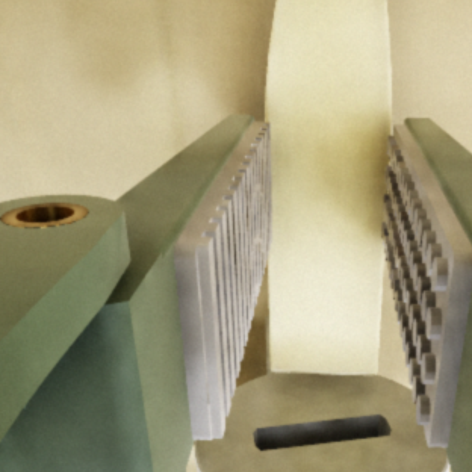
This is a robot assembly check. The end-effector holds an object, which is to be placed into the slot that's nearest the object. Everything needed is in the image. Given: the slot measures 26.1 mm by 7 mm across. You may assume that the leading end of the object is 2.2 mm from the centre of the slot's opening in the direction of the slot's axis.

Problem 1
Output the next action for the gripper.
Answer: Swing the object's tail end 10 deg to the near side, pivoting on its leading end. Turn it 13 deg counterclockwise, as seen from its tail end. Move the object 17.8 mm to the near side. Then slide it straight in.
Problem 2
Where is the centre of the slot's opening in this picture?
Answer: [322, 431]
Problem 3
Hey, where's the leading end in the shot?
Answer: [323, 372]
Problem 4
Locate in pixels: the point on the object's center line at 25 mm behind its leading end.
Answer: [326, 254]
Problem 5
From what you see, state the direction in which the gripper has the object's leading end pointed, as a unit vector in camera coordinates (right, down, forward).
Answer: [-0.01, 0.93, 0.37]
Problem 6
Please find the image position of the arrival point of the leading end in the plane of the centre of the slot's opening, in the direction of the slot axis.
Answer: [323, 381]
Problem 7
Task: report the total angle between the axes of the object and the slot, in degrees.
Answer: 10
